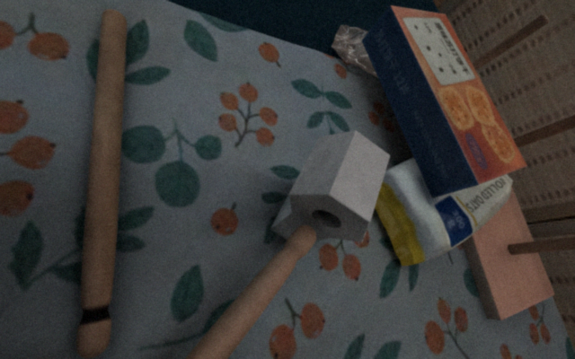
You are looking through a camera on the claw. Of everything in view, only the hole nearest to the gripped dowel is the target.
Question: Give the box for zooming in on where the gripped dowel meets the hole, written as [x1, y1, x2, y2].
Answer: [230, 180, 380, 330]
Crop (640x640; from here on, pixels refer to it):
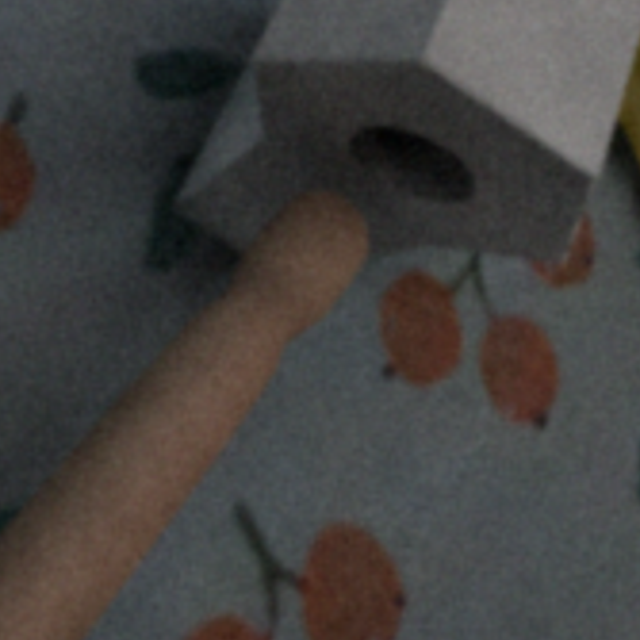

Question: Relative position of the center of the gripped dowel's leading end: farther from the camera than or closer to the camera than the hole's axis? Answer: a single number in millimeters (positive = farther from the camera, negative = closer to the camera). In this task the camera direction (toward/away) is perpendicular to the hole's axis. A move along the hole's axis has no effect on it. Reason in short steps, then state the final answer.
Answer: Leading end at (348, 203), hole at (411, 165)
Gap along the axis ≈ 3.9 mm
Pushed straight in, it lands at (357, 181)
Its miss has a component of 36.3 px farther from the camera
Scale that way ≈ 2.92 px/mm
Offset = 36.3 / 2.92 = 12.4 mm
So: 12.4

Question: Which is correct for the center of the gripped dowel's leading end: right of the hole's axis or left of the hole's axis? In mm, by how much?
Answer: left, 6.3 mm

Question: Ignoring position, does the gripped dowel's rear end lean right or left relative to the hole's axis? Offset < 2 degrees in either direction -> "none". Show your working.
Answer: Leading end at (348, 203)
50 mm back along its center line: (126, 478)
If it were straight, that would be at (206, 532)
The difference has a component of 95.9 px left
At about 7.7 px/mm, that's 95.9 / 7.7 = 12.5 mm
Its rear end leans asin(12.5 / 50) = 14° that way, so its leading end points right
So: left

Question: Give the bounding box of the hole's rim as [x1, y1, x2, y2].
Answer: [349, 126, 475, 202]

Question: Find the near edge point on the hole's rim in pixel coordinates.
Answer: (424, 136)

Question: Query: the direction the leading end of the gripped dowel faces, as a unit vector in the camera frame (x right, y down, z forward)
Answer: [0.63, -0.65, 0.42]

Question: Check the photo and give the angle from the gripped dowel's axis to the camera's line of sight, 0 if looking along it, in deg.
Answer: 70 degrees
